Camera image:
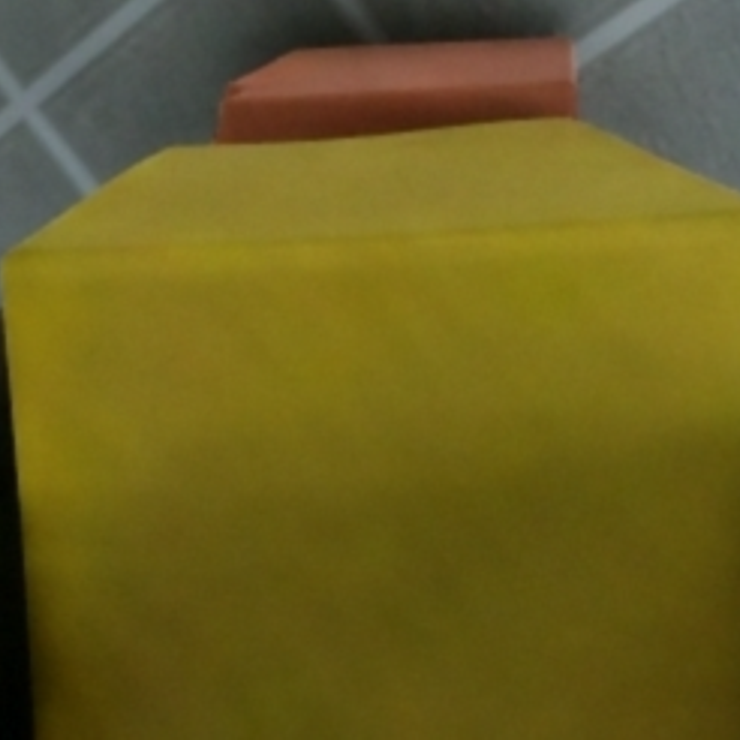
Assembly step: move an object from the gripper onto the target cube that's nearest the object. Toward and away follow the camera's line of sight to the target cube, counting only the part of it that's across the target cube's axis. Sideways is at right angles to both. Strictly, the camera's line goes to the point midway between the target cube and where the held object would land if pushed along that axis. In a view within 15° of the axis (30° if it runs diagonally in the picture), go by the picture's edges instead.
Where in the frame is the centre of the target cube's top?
x=384, y=279
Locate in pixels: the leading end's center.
x=375, y=335
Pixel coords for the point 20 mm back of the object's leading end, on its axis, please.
x=382, y=449
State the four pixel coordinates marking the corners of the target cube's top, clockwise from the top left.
x=179, y=101, x=578, y=79, x=598, y=466, x=225, y=444
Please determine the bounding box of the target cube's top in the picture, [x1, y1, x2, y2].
[179, 79, 598, 466]
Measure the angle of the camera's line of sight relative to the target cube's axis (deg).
26°
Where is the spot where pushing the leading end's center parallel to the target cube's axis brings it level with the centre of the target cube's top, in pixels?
x=390, y=301
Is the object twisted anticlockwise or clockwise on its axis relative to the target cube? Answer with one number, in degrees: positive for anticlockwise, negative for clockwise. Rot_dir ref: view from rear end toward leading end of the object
-2
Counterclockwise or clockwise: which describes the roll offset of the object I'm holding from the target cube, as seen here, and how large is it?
Clockwise, 2°.
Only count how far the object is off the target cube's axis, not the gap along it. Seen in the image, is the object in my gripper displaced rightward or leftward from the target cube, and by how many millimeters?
Rightward, 1 mm
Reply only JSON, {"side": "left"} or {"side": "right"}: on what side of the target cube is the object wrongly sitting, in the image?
{"side": "right"}
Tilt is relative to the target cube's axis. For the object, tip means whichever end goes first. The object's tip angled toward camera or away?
away
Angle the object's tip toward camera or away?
toward
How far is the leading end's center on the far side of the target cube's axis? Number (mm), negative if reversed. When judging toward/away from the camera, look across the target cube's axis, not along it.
2
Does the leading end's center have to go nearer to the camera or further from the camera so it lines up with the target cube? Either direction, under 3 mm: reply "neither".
neither
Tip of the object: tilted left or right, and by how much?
Left by 9°
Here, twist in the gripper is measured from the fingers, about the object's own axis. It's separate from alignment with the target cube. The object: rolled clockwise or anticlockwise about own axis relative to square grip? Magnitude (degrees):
Clockwise, 1°
